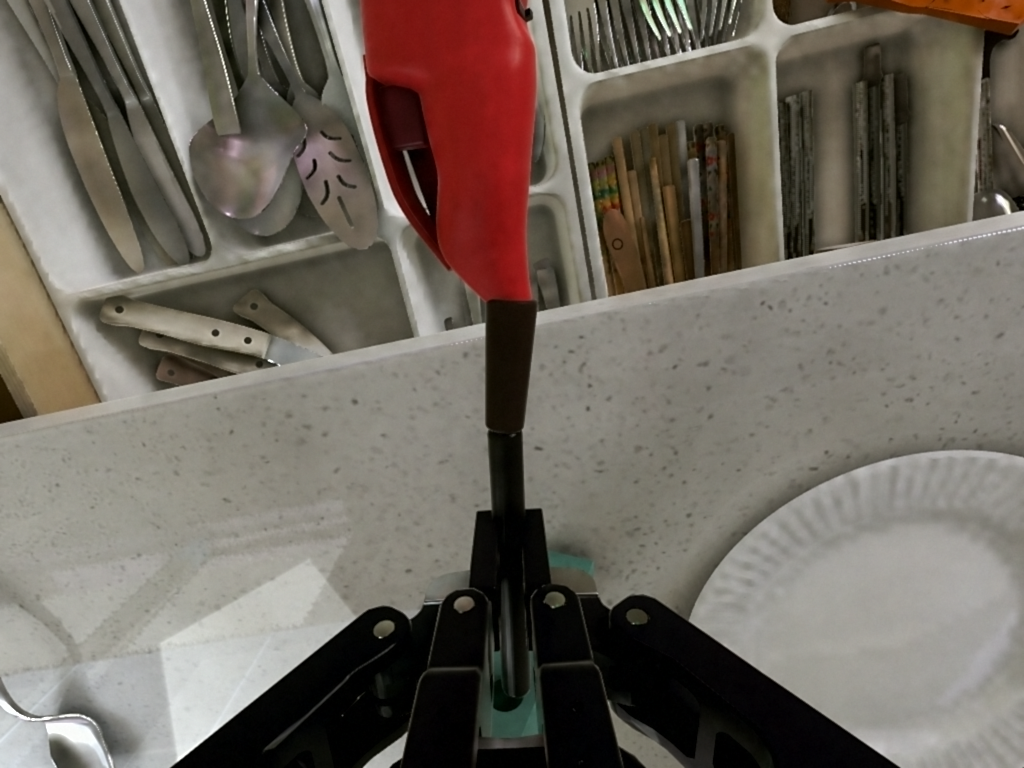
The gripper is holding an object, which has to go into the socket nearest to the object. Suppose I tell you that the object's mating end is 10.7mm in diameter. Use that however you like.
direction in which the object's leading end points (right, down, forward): [0.04, 0.95, 0.31]
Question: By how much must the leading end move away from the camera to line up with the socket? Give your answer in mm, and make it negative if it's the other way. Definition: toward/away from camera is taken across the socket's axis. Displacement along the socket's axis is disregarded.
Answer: -0.1
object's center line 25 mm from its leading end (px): (513, 633)
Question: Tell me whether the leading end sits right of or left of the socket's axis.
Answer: right
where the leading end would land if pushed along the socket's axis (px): (516, 693)
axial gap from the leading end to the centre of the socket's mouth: 2.7 mm
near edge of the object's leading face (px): (517, 701)
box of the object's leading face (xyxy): [502, 675, 531, 701]
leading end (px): (516, 687)
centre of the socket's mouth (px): (505, 694)
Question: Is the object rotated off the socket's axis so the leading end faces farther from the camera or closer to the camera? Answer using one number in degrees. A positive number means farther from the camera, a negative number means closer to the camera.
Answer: 0
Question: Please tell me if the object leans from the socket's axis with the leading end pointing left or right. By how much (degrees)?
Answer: 0 degrees
